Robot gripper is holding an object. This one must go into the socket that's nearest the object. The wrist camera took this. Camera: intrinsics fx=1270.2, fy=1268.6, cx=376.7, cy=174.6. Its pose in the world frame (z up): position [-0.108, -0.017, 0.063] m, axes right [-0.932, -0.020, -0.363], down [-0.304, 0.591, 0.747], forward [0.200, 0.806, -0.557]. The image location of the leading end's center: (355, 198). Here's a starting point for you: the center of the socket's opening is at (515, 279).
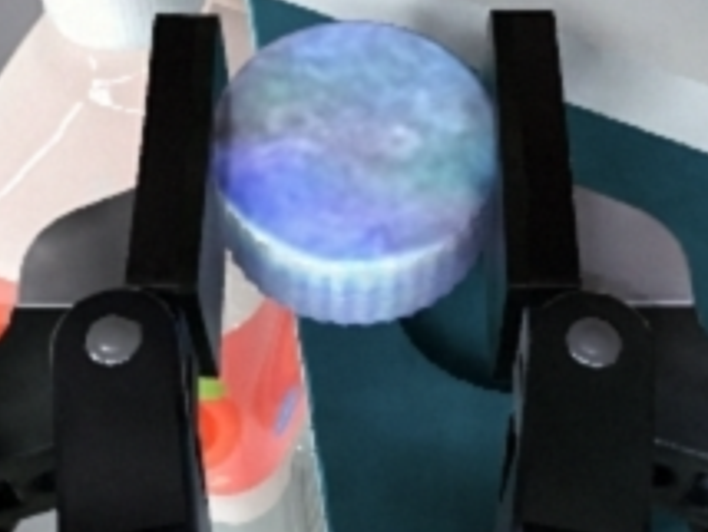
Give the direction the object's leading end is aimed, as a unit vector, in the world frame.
[0.03, 0.99, -0.10]
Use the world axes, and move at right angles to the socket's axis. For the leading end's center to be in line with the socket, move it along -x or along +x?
-x
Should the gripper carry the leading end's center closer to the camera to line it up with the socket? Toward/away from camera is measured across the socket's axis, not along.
no
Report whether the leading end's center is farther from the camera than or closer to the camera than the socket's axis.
closer
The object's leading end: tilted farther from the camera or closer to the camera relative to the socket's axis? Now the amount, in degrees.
7° farther
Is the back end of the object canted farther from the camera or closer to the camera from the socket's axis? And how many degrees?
7° closer
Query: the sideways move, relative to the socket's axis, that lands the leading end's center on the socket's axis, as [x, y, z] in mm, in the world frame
[-18.3, -0.6, -11.1]
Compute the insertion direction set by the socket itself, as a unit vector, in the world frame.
[-0.03, 1.00, 0.00]
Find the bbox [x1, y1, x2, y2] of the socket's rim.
[389, 177, 643, 393]
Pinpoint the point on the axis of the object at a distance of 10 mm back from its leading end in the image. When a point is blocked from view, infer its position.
(355, 155)
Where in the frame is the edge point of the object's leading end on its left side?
(217, 189)
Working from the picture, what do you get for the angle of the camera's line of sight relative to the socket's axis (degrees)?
33
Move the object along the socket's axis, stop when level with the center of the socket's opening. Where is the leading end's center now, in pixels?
(359, 303)
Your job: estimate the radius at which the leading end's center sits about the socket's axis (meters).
0.0214
